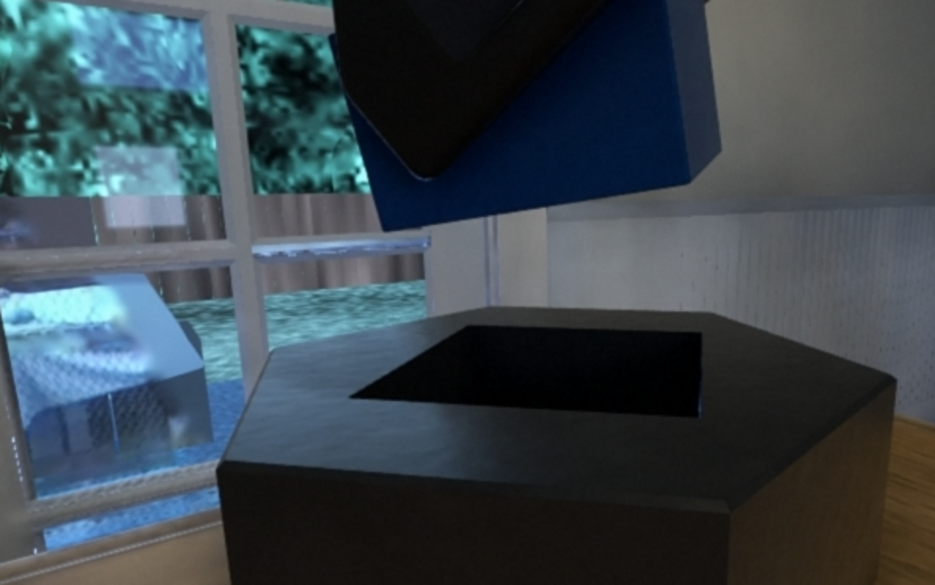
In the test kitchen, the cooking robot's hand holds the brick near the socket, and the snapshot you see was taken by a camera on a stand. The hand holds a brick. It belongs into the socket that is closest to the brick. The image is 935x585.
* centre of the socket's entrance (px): (555, 359)
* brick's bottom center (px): (572, 187)
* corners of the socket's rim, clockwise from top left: (346, 398), (468, 324), (702, 332), (702, 419)
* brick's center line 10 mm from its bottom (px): (555, 99)
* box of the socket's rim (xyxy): [346, 324, 702, 419]
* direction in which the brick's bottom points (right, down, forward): [0.19, 0.94, 0.29]
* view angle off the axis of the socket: 75 degrees
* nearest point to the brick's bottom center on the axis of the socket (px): (553, 187)
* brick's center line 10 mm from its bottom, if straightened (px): (571, 98)
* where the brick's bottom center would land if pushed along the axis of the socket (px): (574, 361)

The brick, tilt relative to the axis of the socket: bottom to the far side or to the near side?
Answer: far side

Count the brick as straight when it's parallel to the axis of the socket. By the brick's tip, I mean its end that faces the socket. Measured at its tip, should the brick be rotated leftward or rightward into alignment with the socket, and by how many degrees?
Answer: Leftward, 10°

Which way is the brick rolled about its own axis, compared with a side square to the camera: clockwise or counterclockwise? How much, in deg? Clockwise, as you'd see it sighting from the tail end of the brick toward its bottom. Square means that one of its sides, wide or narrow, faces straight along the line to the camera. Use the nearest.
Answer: 18 degrees clockwise

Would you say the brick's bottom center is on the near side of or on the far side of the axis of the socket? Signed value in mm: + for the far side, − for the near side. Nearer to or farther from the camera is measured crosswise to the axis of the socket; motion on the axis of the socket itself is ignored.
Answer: -0.9

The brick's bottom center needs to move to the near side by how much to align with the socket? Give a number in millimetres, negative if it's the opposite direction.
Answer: -0.9

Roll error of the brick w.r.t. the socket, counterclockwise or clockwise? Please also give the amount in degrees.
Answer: 7 degrees clockwise

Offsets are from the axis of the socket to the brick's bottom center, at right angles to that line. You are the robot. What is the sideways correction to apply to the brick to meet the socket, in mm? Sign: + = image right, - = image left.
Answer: -2.3 mm

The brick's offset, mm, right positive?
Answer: 2.3 mm
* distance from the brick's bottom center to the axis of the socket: 2.5 mm
